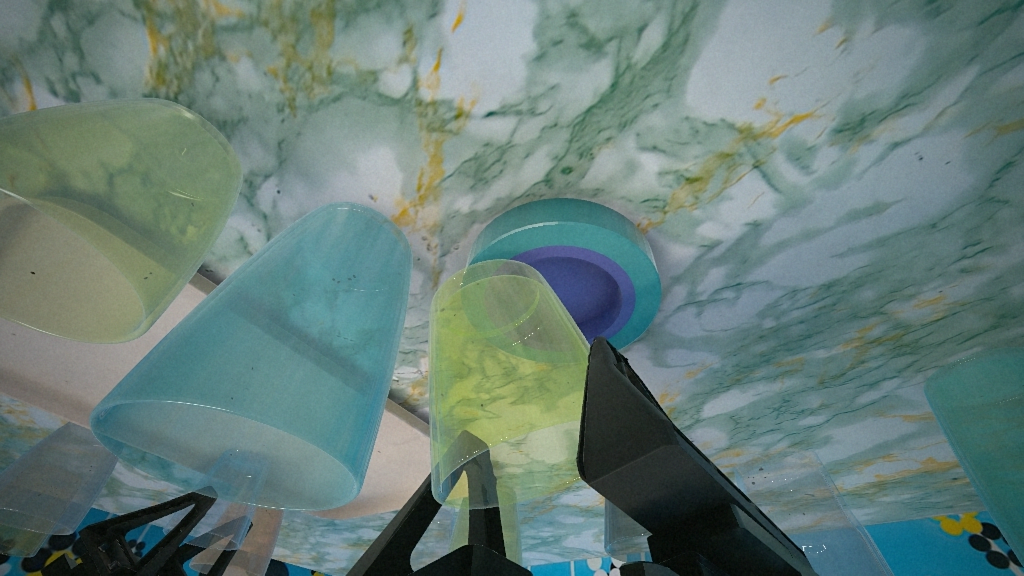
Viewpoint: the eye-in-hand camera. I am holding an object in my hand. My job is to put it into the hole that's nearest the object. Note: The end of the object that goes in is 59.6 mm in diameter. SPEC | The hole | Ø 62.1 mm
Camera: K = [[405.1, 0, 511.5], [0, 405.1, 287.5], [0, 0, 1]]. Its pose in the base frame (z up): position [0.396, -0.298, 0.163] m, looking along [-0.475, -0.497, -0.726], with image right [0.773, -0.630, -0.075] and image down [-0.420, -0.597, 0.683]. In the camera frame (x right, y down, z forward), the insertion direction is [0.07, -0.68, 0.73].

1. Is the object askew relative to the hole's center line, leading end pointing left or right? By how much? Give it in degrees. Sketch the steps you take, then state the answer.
Leading end at x=488, y=300
50 mm back along its center line: x=518, y=394
If it were straight, that would be at x=473, y=392
The difference has a component of 44.3 px right
At about 2.58 px/mm, that's 44.3 / 2.58 = 17.2 mm
Its tail end leans asin(17.2 / 50) = 20° that way, so its leading end points left
Answer: Left, 20 degrees
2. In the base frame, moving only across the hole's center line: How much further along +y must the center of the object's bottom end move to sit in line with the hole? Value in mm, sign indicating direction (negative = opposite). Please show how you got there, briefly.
Move right ≈ 34.0 mm, along [0.76, -0.65, 0.00]
Move farther from the camera ≈ 9.2 mm, along [-0.65, -0.76, 0.00]
y: 34.0 × -0.65 + 9.2 × -0.76 = -29.1 mm
Answer: -29.1
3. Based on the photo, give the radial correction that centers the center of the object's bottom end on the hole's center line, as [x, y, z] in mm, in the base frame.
[19.7, -29.2, 0.0]
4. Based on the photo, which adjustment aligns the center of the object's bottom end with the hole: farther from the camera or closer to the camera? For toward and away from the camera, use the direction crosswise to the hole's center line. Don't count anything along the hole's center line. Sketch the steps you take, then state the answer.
Leading end at x=488, y=300, hole at x=558, y=305
Gap along the axis ≈ 9.3 mm
Pushed straight in, it lands at x=490, y=286
Its miss has a component of 13.3 px closer to the camera
Scale that way ≈ 1.45 px/mm
Offset = 13.3 / 1.45 = 9.2 mm
Answer: Farther
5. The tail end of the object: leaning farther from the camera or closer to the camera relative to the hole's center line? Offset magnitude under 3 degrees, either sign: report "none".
Farther
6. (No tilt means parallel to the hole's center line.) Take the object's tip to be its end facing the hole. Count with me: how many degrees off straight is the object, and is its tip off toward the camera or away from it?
5 degrees, toward the camera.
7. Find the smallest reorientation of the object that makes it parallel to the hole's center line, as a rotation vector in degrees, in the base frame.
[-16, -12, 0]
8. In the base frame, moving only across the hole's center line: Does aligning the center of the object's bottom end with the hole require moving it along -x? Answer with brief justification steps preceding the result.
Move right ≈ 34.0 mm, along [0.76, -0.65, 0.00]
Move farther from the camera ≈ 9.2 mm, along [-0.65, -0.76, 0.00]
x: 34.0 × 0.76 + 9.2 × -0.65 = 19.9 mm
Answer: No
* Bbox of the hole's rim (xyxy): [497, 256, 622, 344]
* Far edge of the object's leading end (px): x=488, y=334
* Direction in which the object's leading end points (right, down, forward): [-0.27, -0.72, 0.64]
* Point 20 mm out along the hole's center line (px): x=558, y=335
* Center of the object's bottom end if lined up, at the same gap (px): x=558, y=318
